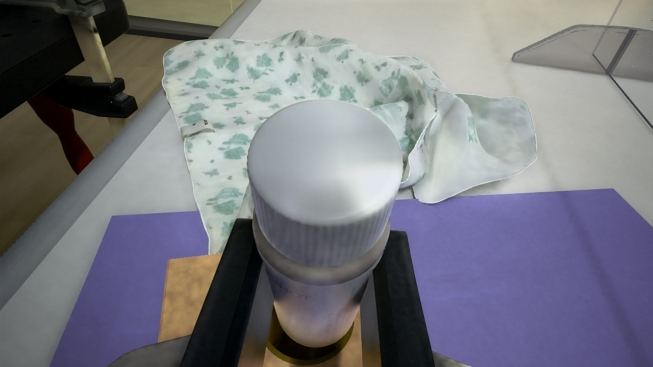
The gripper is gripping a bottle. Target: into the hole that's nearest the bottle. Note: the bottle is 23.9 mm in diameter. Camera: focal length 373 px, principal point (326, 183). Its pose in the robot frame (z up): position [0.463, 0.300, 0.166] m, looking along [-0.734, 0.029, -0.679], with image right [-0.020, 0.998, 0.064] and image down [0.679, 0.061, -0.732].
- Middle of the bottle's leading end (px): (316, 307)
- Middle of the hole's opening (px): (306, 315)
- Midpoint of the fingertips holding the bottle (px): (319, 258)
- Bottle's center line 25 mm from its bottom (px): (317, 281)
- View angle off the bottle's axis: 14°
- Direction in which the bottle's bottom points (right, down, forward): [-0.04, 0.54, 0.84]
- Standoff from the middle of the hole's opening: 2.5 mm
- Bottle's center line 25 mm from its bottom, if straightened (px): (320, 258)
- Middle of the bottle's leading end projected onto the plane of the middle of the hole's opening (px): (315, 311)
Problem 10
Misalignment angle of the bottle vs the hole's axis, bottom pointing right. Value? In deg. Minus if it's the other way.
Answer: 1
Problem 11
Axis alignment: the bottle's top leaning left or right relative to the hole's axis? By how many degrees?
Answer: Left, 1°
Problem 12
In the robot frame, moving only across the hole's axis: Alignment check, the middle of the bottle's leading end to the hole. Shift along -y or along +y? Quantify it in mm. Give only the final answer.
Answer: -y, 3.0 mm
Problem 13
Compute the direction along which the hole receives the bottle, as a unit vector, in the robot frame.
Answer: [0.00, 0.00, -1.00]
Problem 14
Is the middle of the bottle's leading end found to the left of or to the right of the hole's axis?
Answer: Right
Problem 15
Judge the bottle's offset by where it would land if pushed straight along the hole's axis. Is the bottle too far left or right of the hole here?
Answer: right
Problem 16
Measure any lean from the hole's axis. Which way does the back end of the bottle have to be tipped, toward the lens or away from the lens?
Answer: Away from the lens
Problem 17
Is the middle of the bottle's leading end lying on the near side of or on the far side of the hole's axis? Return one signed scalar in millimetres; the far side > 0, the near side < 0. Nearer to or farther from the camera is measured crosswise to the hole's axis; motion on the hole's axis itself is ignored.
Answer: 1.6
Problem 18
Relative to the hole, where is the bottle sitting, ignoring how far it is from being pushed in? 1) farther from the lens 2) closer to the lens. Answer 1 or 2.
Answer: 1
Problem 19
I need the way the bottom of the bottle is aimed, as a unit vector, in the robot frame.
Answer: [-0.25, 0.02, -0.97]
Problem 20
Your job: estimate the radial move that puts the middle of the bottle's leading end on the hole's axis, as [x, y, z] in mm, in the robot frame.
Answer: [1.5, -3.0, 0.0]
